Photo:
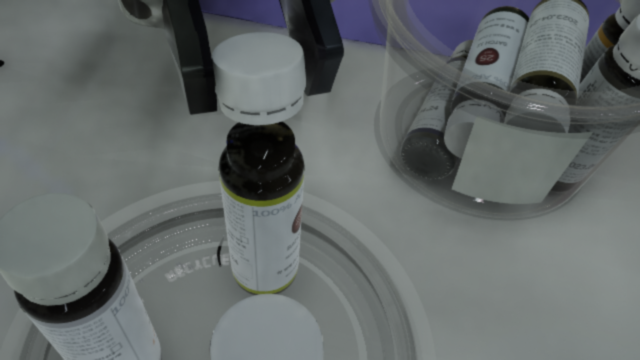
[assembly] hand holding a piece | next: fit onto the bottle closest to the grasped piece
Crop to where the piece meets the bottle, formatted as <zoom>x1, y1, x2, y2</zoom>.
<zoom>180, 10, 360, 190</zoom>
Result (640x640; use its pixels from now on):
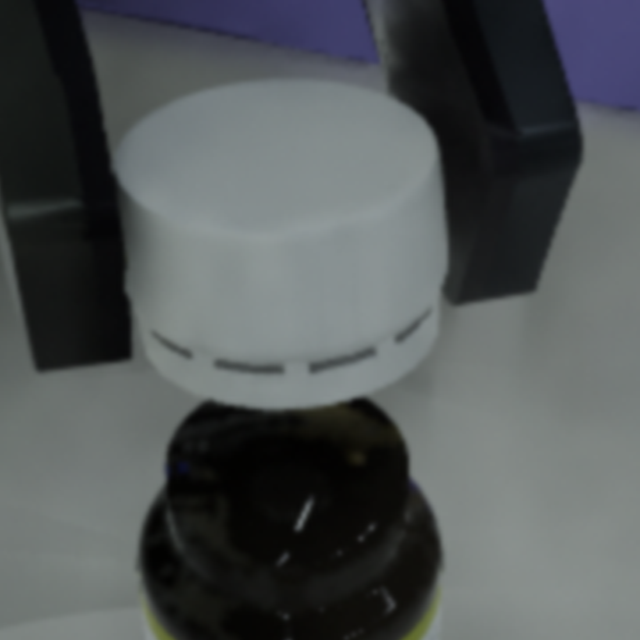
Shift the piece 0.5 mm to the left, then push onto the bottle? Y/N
No. Tilt the piece's tail end 3° to the right and 10° toward the viewer, pivoting on its leading end. Then make that move, and guide it straight on.
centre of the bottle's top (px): [288, 462]
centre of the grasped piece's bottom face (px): [291, 324]
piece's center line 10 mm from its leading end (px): [280, 196]
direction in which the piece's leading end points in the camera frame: [0.00, 0.75, 0.66]
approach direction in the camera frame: [-0.07, 0.63, 0.78]
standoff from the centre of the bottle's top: 13.6 mm
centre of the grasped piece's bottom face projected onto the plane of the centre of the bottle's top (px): [295, 458]
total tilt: 10°
